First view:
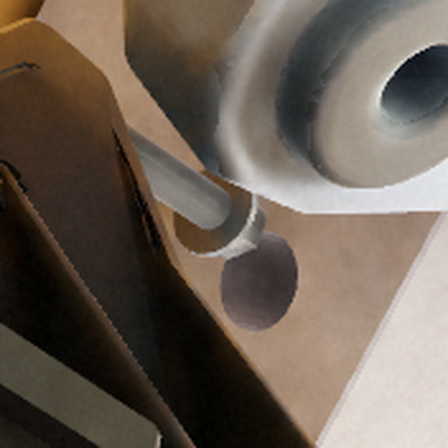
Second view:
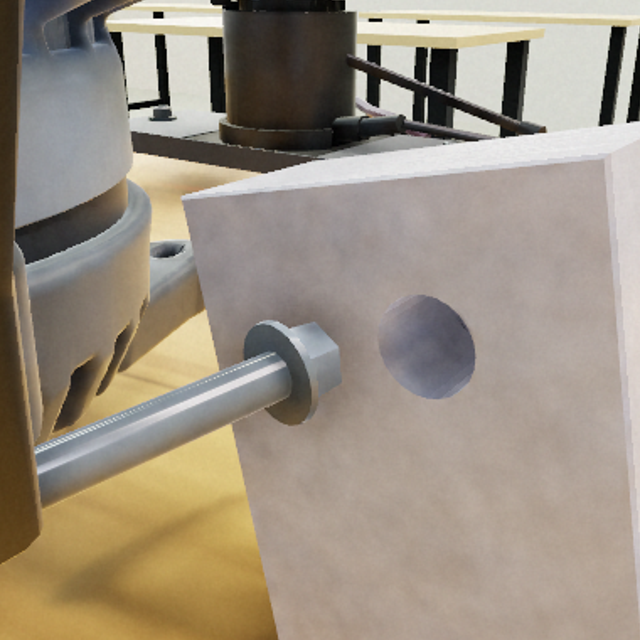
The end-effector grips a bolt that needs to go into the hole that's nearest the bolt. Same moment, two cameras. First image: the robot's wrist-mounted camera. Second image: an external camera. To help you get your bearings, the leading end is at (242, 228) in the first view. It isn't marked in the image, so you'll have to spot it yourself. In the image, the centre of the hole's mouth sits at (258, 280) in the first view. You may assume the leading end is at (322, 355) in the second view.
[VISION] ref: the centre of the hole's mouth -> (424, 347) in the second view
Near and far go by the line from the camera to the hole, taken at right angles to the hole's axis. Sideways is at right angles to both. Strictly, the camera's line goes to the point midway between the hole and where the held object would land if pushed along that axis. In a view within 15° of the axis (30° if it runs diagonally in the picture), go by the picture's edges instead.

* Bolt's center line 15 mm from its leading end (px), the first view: (165, 177)
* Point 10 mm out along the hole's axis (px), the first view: (200, 266)
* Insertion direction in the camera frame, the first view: [0.69, 0.26, 0.67]
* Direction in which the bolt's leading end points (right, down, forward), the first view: [0.58, 0.44, 0.68]
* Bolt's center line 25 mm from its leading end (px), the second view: (94, 454)
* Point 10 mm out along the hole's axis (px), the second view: (374, 382)
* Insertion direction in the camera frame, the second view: [0.57, -0.31, 0.76]
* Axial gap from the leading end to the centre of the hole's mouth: 9.4 mm
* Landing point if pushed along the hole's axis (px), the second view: (372, 325)
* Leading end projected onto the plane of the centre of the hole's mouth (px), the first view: (295, 243)
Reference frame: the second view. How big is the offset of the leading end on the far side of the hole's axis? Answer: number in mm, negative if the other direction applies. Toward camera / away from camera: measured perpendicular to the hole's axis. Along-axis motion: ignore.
4.4
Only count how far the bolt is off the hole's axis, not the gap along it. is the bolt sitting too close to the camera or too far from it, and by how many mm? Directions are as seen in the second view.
too far from the camera, 4.4 mm
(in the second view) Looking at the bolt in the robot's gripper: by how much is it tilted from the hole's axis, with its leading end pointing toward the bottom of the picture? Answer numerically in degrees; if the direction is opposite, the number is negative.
6
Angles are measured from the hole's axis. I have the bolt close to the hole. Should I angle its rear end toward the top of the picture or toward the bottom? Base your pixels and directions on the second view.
Bottom
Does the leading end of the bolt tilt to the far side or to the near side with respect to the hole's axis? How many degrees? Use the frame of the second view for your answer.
Near side, 11°
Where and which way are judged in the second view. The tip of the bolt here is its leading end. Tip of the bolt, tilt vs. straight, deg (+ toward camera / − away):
11°
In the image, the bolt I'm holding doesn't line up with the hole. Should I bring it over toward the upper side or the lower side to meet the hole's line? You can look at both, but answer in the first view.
lower
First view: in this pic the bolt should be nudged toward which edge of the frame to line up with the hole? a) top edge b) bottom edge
b
